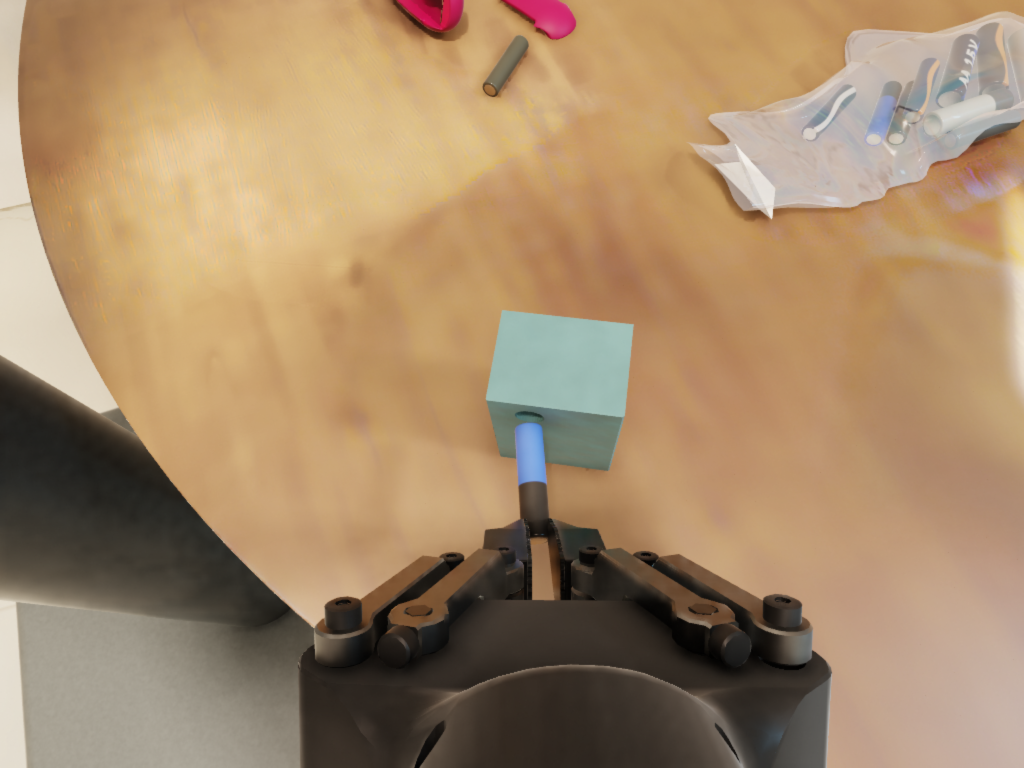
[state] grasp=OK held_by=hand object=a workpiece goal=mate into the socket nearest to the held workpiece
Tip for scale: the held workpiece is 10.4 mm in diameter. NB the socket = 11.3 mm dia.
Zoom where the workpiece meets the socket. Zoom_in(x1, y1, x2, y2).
zoom_in(450, 380, 610, 540)
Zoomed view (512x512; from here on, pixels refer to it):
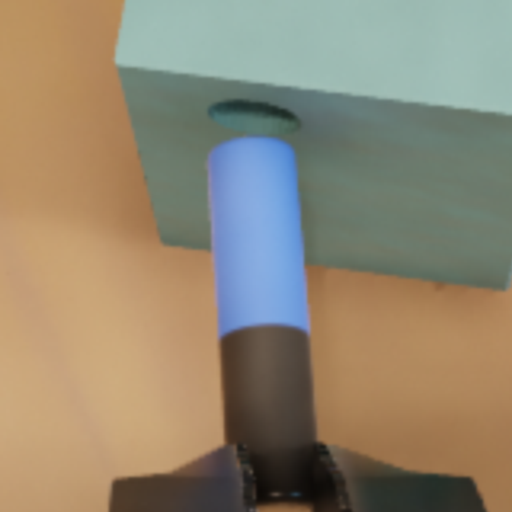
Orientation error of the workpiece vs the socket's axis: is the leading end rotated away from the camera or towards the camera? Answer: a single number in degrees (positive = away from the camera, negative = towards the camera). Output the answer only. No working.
7
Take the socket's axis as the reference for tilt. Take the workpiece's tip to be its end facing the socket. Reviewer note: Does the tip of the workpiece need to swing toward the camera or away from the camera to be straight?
The tip needs to swing 7° toward the camera.
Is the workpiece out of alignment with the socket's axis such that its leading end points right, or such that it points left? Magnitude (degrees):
12 degrees left
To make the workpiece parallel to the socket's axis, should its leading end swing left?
no
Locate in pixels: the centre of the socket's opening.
(254, 118)
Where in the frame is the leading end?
(250, 146)
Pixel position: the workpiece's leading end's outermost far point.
(248, 164)
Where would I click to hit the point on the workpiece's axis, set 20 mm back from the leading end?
(261, 304)
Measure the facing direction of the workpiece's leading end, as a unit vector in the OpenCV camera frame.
[-0.05, -0.87, 0.49]
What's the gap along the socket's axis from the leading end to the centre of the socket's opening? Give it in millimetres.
3.5 mm
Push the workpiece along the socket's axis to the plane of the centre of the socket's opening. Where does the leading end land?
(254, 118)
